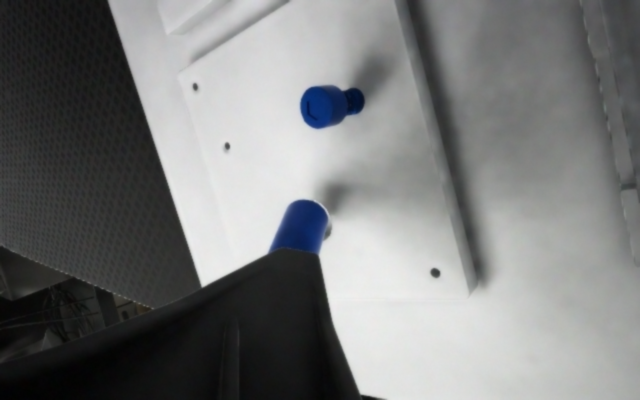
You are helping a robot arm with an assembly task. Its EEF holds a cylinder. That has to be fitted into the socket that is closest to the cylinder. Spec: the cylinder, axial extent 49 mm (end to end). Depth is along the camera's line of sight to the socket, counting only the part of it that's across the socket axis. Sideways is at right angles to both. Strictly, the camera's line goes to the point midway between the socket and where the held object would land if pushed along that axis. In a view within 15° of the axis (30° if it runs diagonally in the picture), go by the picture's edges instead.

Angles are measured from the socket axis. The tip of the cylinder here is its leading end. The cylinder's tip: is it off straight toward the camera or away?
Away, by 15°.

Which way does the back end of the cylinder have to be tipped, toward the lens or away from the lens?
Away from the lens

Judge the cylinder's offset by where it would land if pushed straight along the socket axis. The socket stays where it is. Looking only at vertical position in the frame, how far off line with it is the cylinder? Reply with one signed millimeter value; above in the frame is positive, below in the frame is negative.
+2.5 mm

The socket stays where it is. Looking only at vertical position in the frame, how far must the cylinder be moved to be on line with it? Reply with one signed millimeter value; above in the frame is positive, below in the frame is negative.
-2.5 mm

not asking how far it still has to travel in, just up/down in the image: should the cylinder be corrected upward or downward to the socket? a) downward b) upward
a

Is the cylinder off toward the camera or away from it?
toward

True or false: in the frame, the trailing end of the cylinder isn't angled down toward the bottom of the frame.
False
